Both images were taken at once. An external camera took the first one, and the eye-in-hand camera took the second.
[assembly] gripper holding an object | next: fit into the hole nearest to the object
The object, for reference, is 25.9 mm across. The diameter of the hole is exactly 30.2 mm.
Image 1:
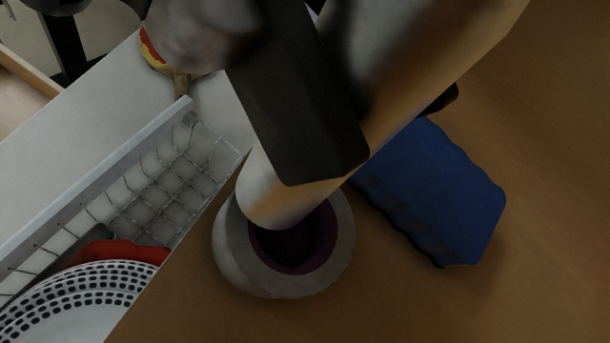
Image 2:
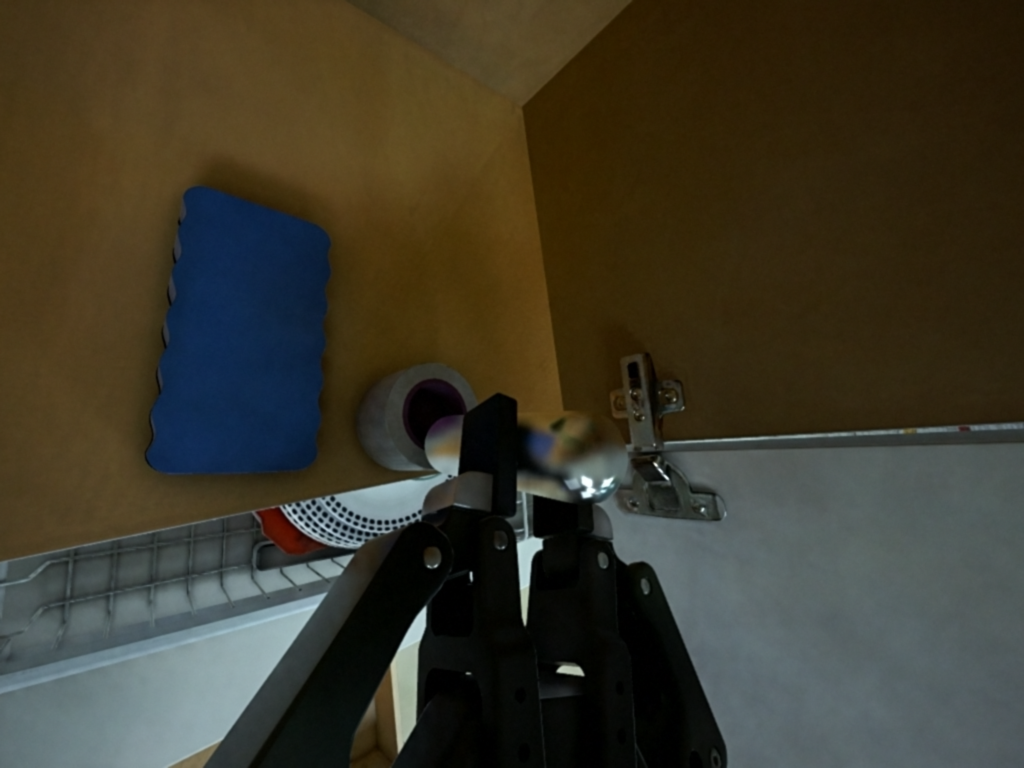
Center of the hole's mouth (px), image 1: (294, 225)
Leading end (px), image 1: (272, 194)
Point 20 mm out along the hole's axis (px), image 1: (315, 215)
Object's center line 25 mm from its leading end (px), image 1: (298, 160)
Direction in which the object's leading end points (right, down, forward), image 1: [-0.37, 0.44, 0.82]
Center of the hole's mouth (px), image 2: (436, 415)
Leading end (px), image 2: (450, 444)
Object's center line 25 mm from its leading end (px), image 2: (478, 447)
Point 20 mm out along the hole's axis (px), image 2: (461, 410)
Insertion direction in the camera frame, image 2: [-0.66, 0.16, 0.73]
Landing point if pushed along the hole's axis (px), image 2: (438, 445)
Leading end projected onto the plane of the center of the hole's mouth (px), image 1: (264, 201)
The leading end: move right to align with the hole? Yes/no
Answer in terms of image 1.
Yes
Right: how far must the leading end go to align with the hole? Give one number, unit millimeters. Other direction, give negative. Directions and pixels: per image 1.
+11.7
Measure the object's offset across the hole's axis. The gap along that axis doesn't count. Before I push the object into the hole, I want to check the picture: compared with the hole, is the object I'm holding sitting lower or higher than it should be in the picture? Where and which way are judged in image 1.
higher
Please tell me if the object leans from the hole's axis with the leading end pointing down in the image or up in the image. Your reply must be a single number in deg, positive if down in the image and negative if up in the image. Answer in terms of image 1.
+8.5
